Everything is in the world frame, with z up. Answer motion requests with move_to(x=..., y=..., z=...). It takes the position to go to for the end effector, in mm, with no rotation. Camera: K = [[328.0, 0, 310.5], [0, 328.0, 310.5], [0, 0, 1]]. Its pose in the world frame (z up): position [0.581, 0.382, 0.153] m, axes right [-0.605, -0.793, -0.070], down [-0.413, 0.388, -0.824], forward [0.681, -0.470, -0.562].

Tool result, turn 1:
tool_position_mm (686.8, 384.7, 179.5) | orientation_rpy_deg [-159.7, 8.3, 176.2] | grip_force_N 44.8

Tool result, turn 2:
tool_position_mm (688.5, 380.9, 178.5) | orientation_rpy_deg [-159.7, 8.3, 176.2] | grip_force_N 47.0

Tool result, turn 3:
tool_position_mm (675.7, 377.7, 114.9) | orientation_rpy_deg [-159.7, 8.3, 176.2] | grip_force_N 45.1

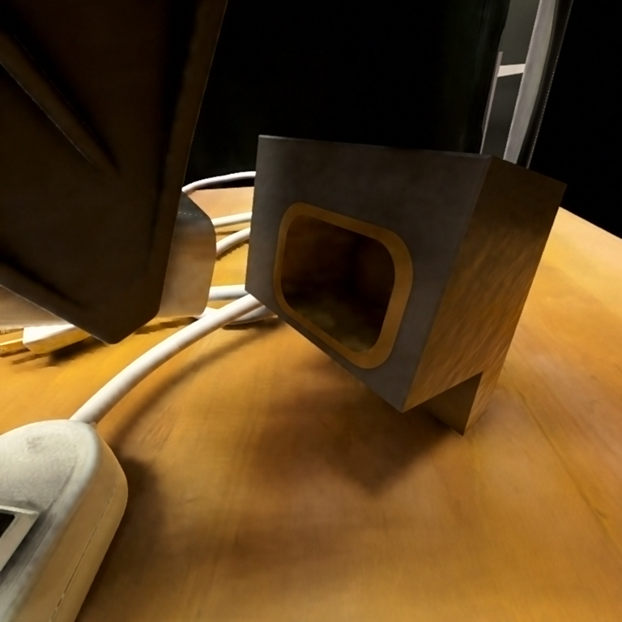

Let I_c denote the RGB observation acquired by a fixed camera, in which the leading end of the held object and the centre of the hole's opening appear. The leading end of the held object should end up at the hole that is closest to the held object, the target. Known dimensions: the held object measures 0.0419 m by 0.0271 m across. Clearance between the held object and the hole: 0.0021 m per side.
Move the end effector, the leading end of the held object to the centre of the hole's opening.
move_to(x=650.6, y=347.4, z=102.5)

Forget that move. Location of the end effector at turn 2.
(688.5, 380.9, 178.5)

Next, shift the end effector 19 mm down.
move_to(x=675.7, y=377.7, z=95.9)
